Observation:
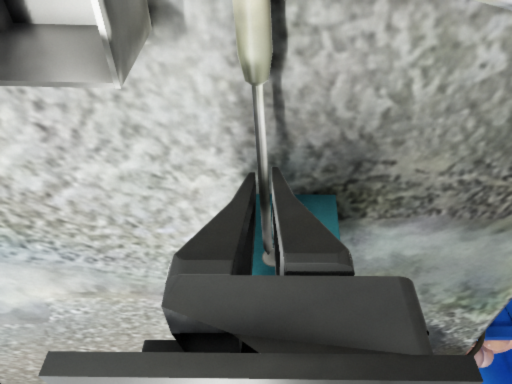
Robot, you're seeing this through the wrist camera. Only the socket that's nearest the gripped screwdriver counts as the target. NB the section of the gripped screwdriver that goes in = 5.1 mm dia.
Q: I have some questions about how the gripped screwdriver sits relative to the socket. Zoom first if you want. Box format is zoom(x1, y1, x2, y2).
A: zoom(210, 180, 310, 280)
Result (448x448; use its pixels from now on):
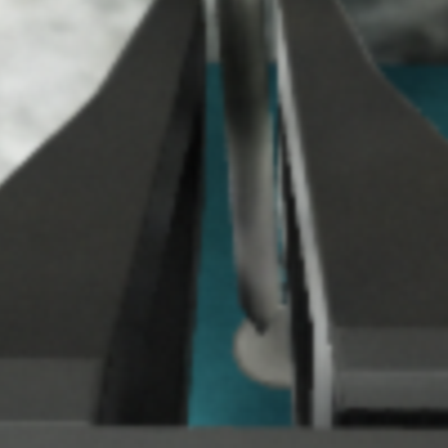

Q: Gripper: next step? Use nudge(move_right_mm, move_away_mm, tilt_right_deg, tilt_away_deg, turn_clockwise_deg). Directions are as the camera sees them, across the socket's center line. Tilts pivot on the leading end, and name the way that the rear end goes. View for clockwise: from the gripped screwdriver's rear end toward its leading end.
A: nudge(2.3, -0.4, 0, -15, 0)

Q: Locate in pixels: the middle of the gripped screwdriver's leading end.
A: [262, 333]

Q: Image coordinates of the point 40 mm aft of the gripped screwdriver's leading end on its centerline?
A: [242, 39]

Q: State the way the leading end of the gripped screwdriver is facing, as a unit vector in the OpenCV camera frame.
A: [0.07, 0.87, 0.50]

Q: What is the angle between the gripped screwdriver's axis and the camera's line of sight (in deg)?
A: 51°

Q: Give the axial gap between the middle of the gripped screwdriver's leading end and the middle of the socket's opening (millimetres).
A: 2.1 mm

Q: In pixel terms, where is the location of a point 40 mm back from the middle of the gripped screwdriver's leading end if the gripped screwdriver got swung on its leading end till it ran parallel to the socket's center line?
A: [245, 101]

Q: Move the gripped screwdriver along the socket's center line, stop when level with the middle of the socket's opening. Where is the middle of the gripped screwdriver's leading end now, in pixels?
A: [263, 343]
